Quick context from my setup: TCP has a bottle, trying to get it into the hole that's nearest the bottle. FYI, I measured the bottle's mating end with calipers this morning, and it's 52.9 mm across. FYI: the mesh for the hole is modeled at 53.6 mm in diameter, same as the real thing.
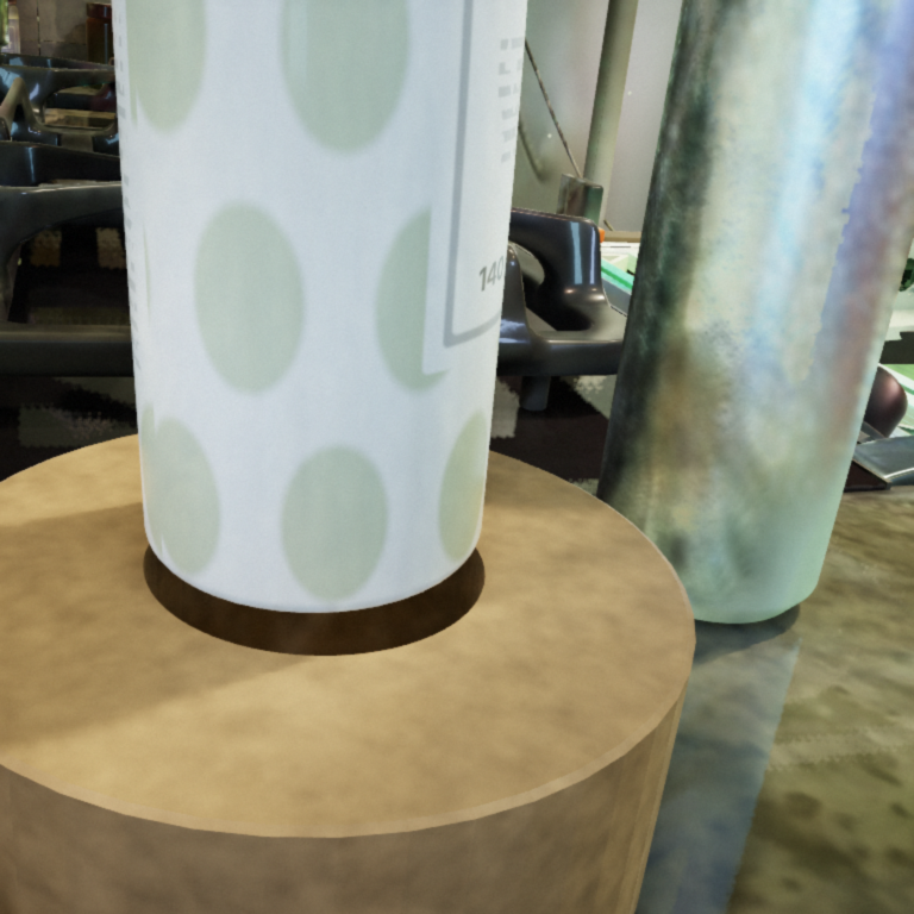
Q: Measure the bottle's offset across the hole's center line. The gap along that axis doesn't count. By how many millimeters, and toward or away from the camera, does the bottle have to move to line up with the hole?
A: 3.1 mm toward the camera.
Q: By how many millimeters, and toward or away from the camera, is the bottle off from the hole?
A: 3.1 mm away from the camera.
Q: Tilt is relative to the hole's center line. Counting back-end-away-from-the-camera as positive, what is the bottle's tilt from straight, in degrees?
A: -2 degrees
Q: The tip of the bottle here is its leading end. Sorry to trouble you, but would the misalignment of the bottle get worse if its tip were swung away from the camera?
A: Yes
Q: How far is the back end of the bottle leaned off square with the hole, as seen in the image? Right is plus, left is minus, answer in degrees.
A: -2°
